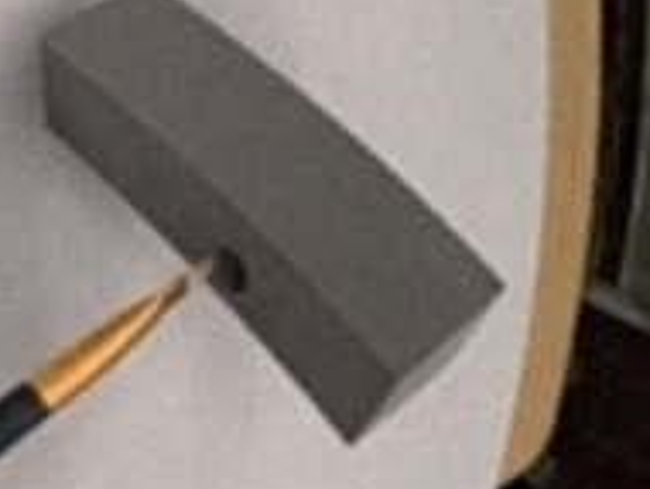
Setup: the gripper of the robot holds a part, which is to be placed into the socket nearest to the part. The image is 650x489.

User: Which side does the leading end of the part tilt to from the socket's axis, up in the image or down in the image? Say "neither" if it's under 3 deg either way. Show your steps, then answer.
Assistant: Leading end at (214, 261)
30 mm back along its center line: (92, 356)
If it were straight, that would be at (86, 346)
The difference has a component of 11.4 px down in the image
At about 5.93 px/mm, that's 11.4 / 5.93 = 1.9 mm
Its rear end leans asin(1.9 / 30) = 4° that way, so its leading end points up in the image
So: up
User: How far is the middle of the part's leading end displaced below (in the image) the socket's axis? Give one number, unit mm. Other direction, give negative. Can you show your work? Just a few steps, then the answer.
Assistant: Leading end at (214, 261), socket at (231, 270)
Gap along the axis ≈ 1.7 mm
Pushed straight in, it lands at (221, 256)
Its miss has a component of 17.2 px up in the image
Scale that way ≈ 5.63 px/mm
Offset = 17.2 / 5.63 = 3.1 mm
So: -3.1
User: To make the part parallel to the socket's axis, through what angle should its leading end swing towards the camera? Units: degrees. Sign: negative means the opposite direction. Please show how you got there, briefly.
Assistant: If it were straight, the part would be seen about 62° from end-on
It's seen about 62° from end-on
Its rear end leans 62 - 62 = 0°
So: 0
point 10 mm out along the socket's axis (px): (191, 298)
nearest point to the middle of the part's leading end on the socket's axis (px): (224, 275)
